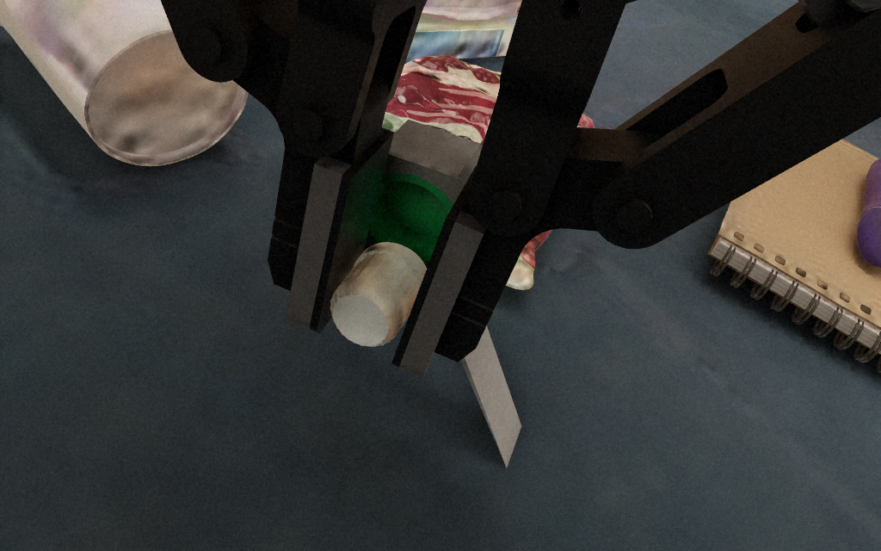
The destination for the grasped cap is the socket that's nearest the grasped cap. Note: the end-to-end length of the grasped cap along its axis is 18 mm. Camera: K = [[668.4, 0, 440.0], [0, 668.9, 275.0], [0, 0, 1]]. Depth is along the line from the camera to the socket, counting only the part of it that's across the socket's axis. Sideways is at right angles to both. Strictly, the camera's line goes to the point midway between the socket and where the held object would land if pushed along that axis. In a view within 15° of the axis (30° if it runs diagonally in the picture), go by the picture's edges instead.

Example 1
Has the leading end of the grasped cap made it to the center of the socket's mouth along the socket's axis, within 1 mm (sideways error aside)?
no
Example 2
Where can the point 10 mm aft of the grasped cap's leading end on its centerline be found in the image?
(375, 299)
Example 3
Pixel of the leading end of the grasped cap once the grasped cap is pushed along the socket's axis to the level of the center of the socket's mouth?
(405, 257)
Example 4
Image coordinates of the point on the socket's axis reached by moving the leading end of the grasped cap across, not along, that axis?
(395, 238)
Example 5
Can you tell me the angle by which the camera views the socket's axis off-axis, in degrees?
40
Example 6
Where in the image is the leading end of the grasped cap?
(393, 274)
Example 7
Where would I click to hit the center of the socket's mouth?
(407, 222)
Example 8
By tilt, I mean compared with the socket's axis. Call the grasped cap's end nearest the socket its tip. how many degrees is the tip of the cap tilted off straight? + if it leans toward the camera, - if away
-5°
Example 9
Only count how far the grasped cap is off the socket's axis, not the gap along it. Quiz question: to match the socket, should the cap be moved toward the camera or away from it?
Toward it
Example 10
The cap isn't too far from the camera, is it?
Yes, it is.
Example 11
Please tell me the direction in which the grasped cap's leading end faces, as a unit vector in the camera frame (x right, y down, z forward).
[0.31, -0.50, 0.81]
